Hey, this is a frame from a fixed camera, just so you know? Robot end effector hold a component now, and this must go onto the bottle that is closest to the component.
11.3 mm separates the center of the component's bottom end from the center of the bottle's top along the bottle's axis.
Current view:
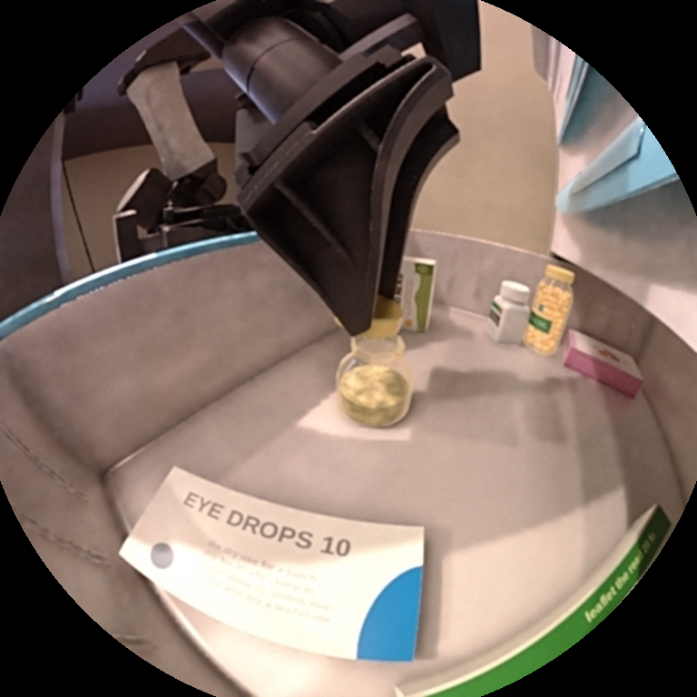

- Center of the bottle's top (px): (378,341)
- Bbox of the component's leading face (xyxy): [334, 306, 399, 337]
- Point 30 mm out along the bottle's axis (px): (381,290)
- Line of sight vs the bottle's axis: 62°
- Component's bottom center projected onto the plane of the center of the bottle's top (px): (366,338)

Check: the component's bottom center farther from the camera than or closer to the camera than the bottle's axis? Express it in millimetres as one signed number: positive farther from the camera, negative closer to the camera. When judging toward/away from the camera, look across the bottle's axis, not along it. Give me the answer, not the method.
3.3

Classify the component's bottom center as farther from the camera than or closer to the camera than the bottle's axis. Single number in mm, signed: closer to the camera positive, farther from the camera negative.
-3.3

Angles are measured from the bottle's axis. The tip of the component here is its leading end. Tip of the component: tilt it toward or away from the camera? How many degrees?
Toward, 2°

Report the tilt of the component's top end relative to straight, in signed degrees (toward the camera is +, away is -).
+2°
